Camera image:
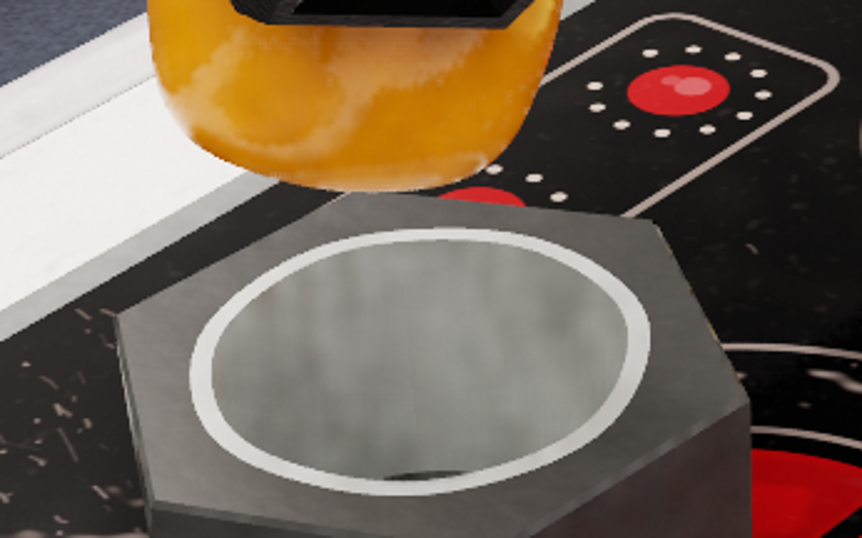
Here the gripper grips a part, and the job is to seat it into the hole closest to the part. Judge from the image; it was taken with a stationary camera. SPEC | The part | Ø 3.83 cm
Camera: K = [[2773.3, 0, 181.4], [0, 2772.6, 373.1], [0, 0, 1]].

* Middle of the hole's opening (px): [416, 352]
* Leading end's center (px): [328, 138]
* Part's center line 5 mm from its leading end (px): [336, 88]
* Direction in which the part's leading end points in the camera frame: [-0.12, 0.88, 0.46]
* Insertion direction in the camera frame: [0.13, 0.82, 0.56]
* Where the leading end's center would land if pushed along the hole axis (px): [346, 302]
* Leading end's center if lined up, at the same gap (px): [400, 185]

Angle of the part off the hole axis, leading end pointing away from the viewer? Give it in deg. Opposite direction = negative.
-7

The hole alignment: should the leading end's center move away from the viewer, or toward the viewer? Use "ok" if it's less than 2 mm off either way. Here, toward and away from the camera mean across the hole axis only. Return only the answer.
Toward

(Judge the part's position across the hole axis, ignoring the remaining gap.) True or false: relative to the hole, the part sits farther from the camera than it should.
True

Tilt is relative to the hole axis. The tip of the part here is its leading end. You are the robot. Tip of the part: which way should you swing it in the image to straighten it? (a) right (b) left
a
